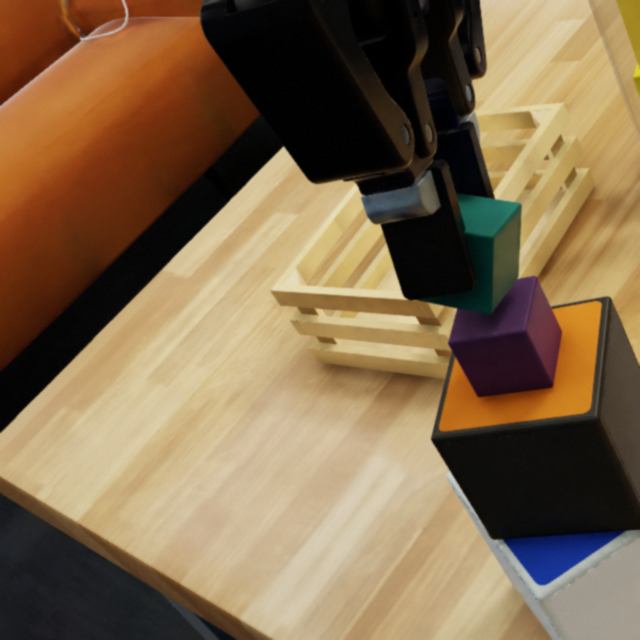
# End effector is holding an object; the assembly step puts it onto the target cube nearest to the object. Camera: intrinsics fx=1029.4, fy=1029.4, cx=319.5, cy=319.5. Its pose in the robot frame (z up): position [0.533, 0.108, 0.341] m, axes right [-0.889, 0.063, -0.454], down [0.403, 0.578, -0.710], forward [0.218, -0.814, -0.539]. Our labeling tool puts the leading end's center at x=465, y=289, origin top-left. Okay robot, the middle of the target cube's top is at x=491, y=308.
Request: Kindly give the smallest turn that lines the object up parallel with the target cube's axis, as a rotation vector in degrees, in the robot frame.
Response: [-6, 24, 0]

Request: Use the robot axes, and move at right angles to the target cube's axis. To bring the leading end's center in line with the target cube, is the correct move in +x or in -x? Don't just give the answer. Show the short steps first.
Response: Move right ≈ 4.4 mm, along [-1.00, -0.09, 0.00]
Move away from the camera ≈ -0.5 mm, along [0.09, -1.00, 0.00]
x: 4.4 × -1.0 + -0.5 × 0.09 = -4.4 mm
=> -x

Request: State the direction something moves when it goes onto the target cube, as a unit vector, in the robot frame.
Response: [0.00, 0.00, -1.00]

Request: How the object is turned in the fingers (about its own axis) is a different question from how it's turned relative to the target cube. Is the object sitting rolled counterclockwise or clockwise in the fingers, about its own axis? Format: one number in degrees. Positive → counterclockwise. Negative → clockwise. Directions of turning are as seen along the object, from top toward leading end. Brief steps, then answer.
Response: Across its leading end, its midline runs from x=426, y=281 to x=505, y=296
Square in the fingers, that would run from x=424, y=283 to x=506, y=294
So it's rolled about 7° clockwise
=> -7

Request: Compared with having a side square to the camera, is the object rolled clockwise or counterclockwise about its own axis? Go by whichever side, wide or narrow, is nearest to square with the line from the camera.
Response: Clockwise

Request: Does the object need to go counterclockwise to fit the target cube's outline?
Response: Yes

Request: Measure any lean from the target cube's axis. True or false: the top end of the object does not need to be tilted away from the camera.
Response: True
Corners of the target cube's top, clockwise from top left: x=461, y=287, x=537, y=273, x=525, y=330, x=445, y=343
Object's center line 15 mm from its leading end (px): x=466, y=244
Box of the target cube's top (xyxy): [445, 273, 537, 343]
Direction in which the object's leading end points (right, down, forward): [0.06, 0.86, 0.50]
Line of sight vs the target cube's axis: 53°
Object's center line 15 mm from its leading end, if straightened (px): x=445, y=251
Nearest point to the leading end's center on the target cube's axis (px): x=479, y=283
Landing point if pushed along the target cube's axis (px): x=478, y=314
